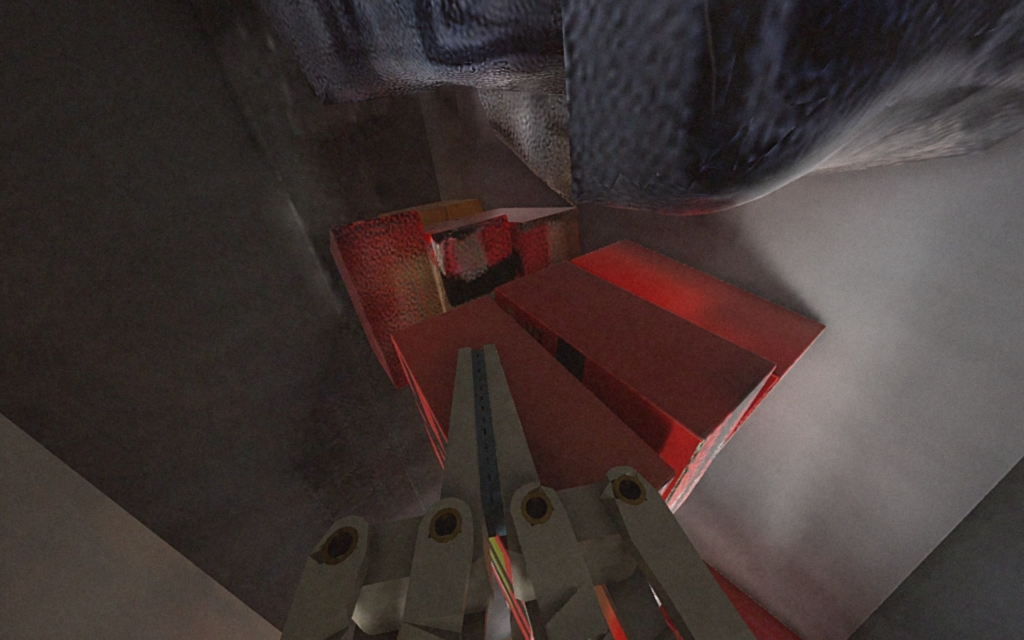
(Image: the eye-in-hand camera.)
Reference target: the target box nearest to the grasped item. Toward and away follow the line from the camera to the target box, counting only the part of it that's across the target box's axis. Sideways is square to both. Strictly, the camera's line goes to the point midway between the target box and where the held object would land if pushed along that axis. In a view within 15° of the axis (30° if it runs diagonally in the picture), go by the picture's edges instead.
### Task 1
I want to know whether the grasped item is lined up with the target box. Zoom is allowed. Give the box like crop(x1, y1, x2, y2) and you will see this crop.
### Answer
crop(420, 170, 890, 640)
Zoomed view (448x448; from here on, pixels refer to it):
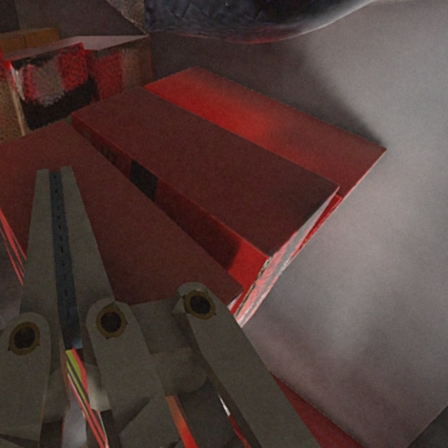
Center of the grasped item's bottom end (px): (123, 248)
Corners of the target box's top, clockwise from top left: (69, 111), (272, 258), (199, 377), (78, 233)
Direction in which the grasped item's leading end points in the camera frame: [0.84, -0.37, 0.41]
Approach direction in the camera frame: [0.81, -0.37, 0.46]
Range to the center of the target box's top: 18.0 cm
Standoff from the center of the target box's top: 0.47 cm
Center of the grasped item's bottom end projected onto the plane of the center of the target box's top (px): (129, 243)

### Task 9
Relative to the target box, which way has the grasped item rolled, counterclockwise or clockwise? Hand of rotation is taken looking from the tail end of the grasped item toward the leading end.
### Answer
Clockwise

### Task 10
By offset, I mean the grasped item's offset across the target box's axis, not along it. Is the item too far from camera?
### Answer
Yes

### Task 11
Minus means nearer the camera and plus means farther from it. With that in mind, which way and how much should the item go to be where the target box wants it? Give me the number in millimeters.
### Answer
-5.9 mm

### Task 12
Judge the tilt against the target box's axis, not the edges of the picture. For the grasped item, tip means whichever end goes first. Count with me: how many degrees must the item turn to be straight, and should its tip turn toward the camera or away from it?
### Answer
3 degrees, away from the camera.

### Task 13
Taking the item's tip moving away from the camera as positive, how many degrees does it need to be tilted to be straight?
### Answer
3°

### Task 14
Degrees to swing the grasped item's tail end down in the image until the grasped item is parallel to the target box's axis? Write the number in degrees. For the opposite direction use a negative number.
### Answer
2

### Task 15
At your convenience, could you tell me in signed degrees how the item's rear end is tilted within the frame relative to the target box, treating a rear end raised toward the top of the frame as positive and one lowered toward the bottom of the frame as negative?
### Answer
+2°

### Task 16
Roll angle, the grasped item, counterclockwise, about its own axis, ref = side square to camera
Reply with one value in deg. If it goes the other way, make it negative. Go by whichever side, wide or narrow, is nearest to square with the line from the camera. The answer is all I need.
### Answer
24
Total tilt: 3°
